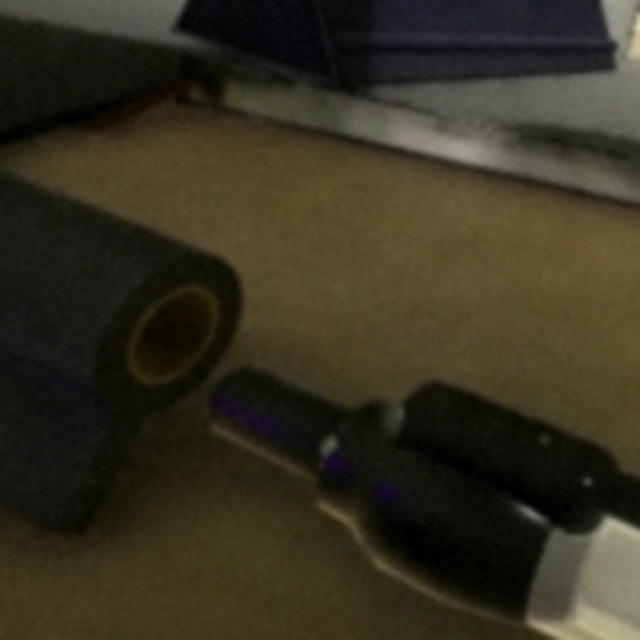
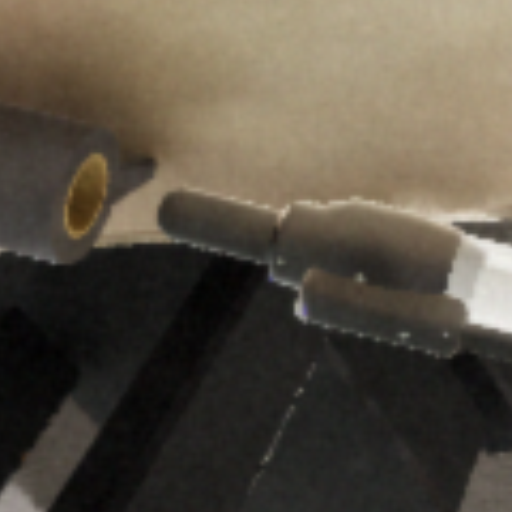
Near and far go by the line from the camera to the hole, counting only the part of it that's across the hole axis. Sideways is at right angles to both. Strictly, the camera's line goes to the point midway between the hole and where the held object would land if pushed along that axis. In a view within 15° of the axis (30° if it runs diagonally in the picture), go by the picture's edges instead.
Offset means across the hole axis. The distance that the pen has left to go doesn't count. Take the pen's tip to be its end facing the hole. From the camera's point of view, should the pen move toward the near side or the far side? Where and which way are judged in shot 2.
Toward the near side.

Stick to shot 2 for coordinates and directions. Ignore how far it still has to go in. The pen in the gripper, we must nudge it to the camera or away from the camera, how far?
To the camera, 2.6 mm.
